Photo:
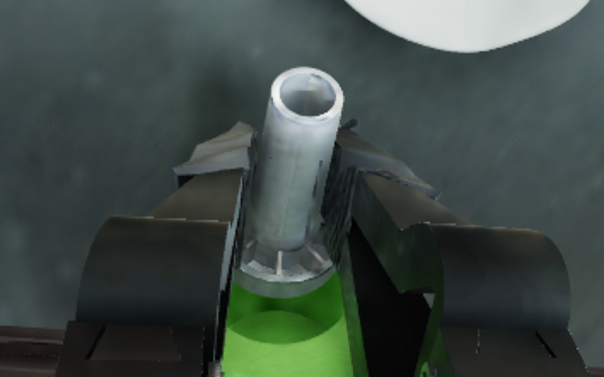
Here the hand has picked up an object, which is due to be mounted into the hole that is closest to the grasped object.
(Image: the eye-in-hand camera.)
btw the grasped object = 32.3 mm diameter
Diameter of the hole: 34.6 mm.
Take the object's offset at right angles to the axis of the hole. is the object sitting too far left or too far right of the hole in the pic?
too far left

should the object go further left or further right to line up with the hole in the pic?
further right

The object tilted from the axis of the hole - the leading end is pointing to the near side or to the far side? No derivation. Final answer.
Far side

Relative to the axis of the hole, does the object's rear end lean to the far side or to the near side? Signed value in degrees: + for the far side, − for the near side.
-12.3

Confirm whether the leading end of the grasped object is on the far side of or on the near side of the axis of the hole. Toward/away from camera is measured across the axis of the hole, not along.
Far side

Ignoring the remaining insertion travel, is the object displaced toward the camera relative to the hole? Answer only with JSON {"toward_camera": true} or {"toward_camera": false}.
{"toward_camera": false}

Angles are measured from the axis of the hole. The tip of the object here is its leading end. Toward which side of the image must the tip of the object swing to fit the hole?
Right

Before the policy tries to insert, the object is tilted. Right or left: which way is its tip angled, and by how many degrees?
Left, 4.8 degrees
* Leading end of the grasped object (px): [277, 240]
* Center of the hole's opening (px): [279, 282]
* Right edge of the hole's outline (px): [353, 284]
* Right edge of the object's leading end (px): [342, 245]
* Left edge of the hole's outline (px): [205, 279]
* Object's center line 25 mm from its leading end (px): [289, 183]
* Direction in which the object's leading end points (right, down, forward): [-0.14, 0.60, 0.79]
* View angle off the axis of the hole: 39.3°
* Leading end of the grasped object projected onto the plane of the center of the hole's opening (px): [277, 249]
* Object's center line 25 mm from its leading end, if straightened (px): [280, 164]
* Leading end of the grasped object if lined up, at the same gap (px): [279, 272]
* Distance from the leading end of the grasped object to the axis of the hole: 10.0 mm
